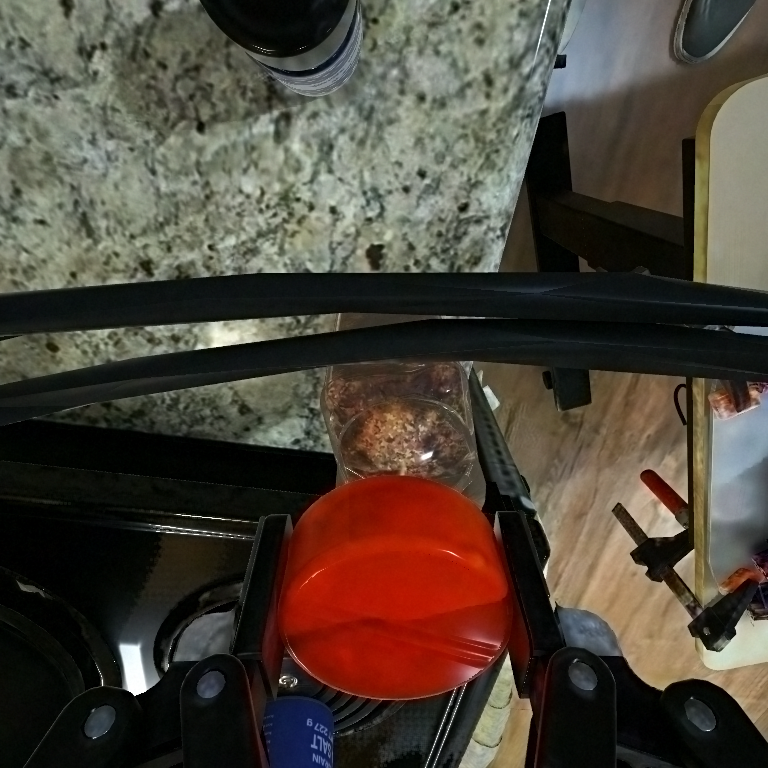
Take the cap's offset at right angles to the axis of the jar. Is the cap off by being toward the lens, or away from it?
Toward the lens, 5.7 mm.
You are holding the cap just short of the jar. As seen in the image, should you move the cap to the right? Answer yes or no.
Yes
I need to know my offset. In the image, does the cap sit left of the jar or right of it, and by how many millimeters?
Left of it, 6.6 mm
